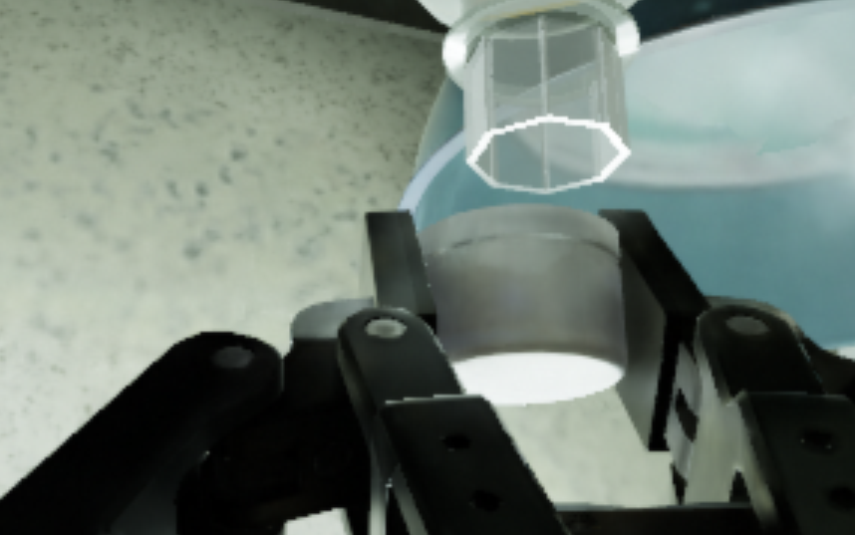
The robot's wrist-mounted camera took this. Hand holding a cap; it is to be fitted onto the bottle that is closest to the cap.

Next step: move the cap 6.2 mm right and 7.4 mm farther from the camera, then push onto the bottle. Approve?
Not yet. Swing the cap's rear end 4° closer to the camera, pivoting on its leading end. Then make that move, and slide it straight on.
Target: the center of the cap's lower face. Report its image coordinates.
(511, 242)
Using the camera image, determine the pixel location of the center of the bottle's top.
(547, 157)
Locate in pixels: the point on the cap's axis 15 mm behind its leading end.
(518, 336)
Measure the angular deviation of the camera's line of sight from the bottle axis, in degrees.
61
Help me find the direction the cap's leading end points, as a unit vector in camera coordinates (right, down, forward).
[-0.01, -0.95, 0.32]
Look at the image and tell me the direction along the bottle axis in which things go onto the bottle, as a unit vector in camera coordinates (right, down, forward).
[0.03, -0.92, 0.39]
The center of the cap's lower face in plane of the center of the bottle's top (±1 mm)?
No
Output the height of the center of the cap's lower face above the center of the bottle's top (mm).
18.5
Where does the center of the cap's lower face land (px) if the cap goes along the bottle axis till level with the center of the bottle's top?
(507, 138)
